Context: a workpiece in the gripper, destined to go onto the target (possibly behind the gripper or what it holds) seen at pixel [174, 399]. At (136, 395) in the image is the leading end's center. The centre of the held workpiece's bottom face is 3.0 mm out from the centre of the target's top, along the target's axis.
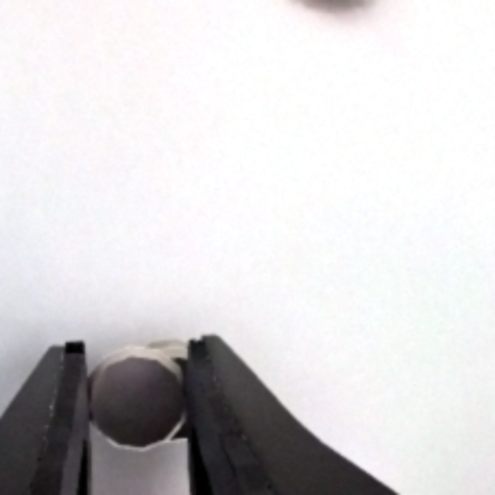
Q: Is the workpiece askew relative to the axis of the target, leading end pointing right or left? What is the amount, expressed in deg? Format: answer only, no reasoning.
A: Left, 1°
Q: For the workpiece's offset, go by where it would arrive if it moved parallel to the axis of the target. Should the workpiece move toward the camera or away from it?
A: away
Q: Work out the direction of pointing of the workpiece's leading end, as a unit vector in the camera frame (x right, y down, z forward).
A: [-0.02, -0.07, 1.00]
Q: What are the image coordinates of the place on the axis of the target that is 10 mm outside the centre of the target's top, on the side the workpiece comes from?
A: (178, 420)
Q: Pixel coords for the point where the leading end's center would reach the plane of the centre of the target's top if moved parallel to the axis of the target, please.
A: (136, 390)
